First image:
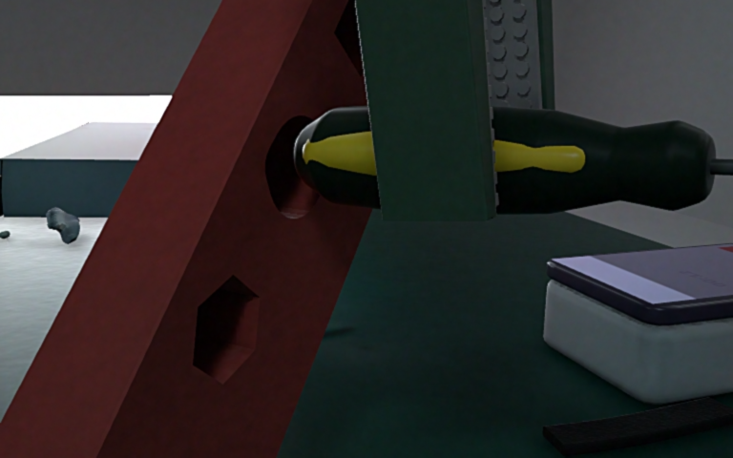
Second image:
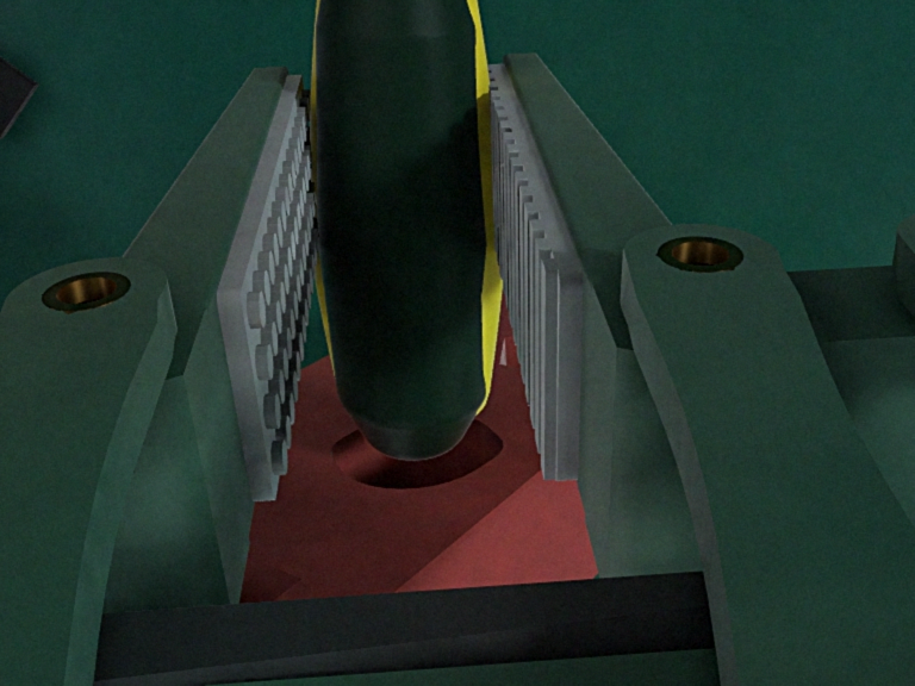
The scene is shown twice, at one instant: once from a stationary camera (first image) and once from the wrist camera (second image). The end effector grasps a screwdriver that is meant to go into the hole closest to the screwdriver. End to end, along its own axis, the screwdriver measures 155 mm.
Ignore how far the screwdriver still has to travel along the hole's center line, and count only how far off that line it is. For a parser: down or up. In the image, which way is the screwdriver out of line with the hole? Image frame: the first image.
up

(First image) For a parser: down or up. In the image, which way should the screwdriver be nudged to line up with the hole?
down

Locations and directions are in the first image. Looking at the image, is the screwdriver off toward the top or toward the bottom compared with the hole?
It's off toward the top of the image.

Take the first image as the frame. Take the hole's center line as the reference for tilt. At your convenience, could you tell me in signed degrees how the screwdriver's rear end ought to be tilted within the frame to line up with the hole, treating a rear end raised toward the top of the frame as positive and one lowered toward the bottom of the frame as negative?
-3.3°

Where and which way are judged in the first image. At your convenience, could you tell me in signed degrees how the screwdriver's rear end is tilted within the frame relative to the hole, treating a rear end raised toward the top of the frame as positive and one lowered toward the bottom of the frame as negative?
+3.3°

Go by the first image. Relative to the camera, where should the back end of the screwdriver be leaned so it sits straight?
Away from the camera
